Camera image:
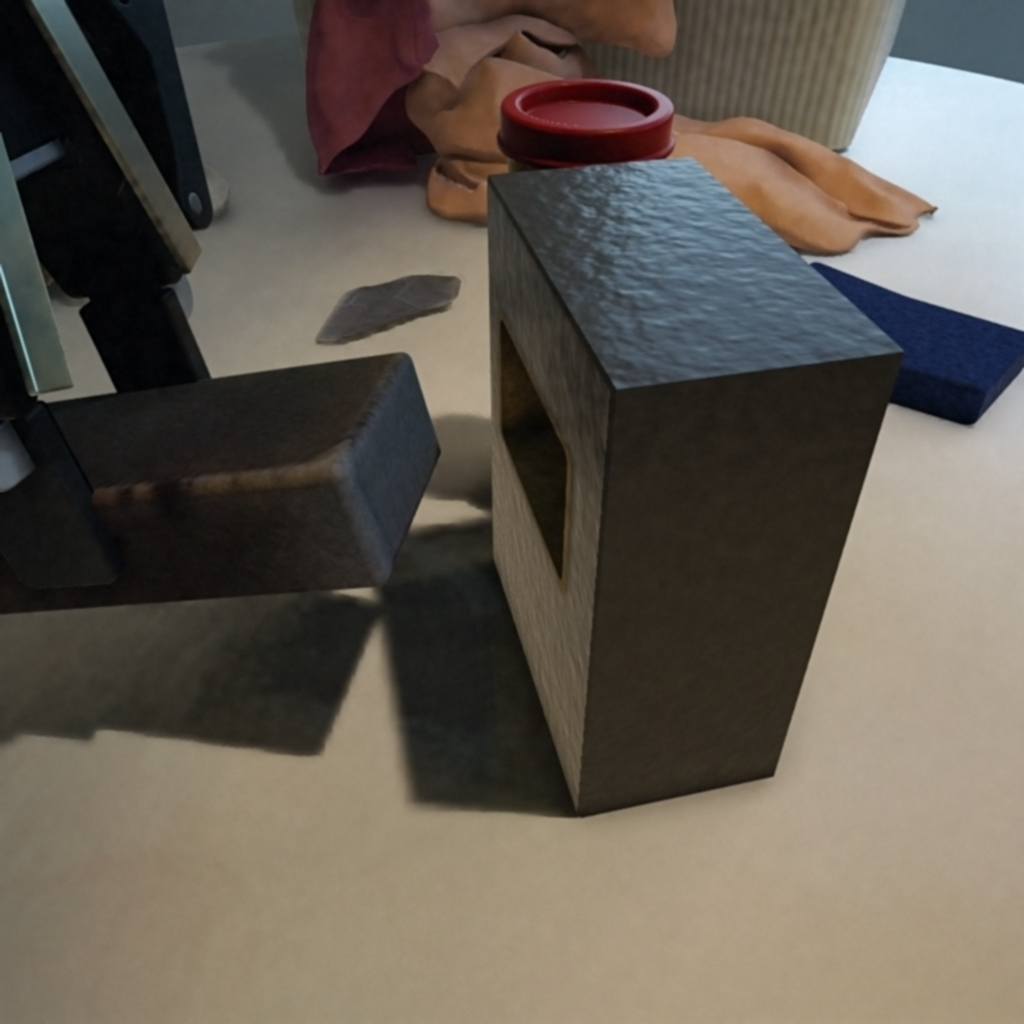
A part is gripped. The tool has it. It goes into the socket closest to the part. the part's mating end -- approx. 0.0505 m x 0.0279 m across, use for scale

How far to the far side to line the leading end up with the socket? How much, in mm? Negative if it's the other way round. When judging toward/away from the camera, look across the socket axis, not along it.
0.0
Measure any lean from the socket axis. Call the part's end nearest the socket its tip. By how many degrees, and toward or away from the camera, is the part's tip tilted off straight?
26 degrees, toward the camera.
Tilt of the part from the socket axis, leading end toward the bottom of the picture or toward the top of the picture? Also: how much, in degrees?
down, 2°
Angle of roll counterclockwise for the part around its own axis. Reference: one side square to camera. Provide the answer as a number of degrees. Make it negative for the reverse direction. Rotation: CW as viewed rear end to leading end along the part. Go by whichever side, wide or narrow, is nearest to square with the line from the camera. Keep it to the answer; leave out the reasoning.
-30
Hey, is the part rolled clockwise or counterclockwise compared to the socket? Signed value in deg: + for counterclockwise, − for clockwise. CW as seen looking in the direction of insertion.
7
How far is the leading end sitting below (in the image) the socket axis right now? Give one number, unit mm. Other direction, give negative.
0.1
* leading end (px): [401, 461]
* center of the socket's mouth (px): [529, 442]
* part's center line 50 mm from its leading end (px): [190, 484]
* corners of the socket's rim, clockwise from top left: [500, 314], [567, 457], [561, 585], [501, 432]
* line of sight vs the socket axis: 78°
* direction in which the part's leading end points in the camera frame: [0.96, -0.09, -0.27]
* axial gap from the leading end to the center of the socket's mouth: 27.1 mm
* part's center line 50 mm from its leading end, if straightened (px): [147, 496]
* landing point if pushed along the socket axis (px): [529, 443]
